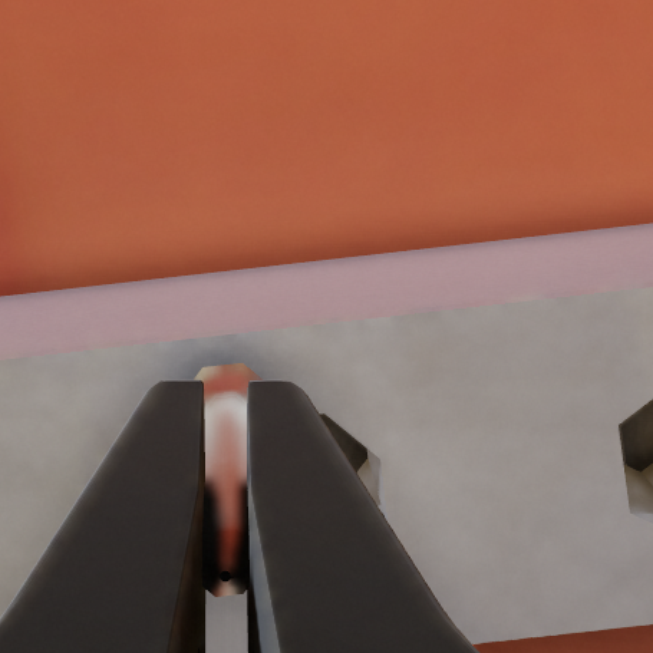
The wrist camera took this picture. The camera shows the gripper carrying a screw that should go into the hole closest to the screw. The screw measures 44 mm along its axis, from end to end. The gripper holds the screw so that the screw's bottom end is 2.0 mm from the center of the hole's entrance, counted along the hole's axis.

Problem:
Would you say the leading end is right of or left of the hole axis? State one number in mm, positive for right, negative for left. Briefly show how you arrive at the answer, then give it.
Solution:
Leading end at (228, 412), hole at (299, 505)
Gap along the axis ≈ 2.0 mm
Pushed straight in, it lands at (228, 406)
Its miss has a component of 70.4 px left
Scale that way ≈ 12.89 px/mm
Offset = 70.4 / 12.89 = 5.5 mm
Answer: -5.5

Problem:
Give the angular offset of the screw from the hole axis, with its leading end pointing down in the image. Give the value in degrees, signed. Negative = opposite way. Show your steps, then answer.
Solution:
Leading end at (228, 412)
30 mm back along its center line: (226, 509)
If it were straight, that would be at (222, 513)
The difference has a component of 3.6 px up in the image
At about 17.03 px/mm, that's 3.6 / 17.03 = 0.2 mm
Its back end leans asin(0.2 / 30) = 0° that way
Answer: 0

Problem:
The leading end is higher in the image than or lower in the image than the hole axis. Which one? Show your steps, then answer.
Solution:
Leading end at (228, 412), hole at (299, 505)
Gap along the axis ≈ 2.0 mm
Pushed straight in, it lands at (228, 406)
Its miss has a component of 98.0 px up in the image
Scale that way ≈ 13.23 px/mm
Offset = 98.0 / 13.23 = 7.4 mm
Answer: Higher

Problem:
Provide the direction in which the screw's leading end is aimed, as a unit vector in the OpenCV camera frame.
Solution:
[0.01, 0.10, 0.99]

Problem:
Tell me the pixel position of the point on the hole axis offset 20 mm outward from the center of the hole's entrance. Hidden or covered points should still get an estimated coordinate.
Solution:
(307, 581)

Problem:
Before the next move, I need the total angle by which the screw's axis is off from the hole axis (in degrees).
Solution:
1°
